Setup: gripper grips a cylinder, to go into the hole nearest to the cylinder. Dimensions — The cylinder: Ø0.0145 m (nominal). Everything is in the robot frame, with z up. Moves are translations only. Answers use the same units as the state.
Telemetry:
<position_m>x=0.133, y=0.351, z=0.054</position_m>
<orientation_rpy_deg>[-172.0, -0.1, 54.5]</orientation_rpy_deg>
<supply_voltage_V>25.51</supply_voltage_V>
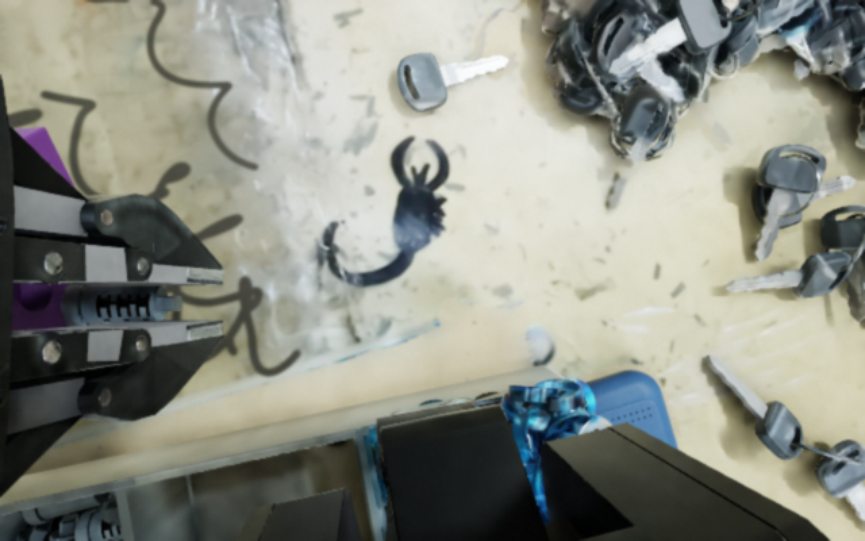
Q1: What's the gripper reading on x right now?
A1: 0.133 m
